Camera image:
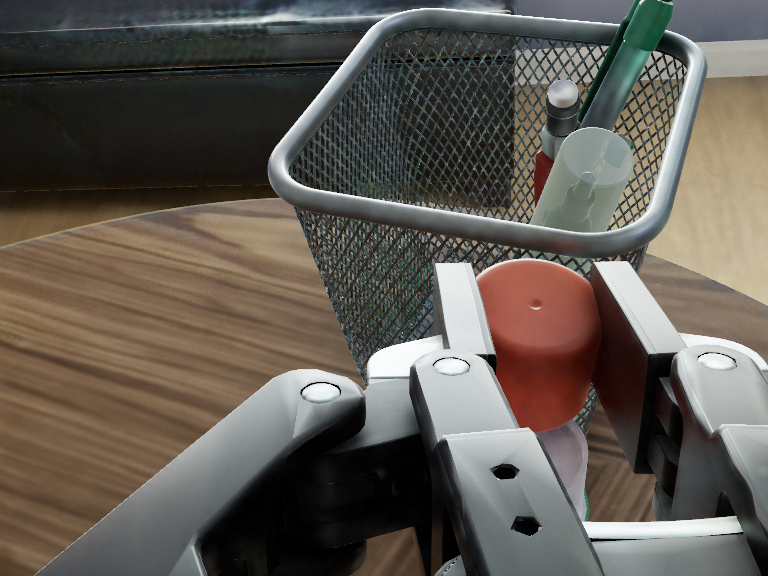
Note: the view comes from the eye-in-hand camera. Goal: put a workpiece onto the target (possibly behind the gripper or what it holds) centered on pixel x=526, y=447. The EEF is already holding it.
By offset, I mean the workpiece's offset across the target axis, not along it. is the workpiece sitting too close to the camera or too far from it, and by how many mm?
too far from the camera, 12.7 mm

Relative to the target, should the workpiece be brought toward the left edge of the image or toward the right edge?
It should be brought toward the right edge.

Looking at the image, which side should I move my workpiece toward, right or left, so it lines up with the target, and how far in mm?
Right, 1.4 mm

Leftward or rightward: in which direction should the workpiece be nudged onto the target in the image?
Rightward

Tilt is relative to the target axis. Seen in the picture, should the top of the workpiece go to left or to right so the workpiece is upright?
left
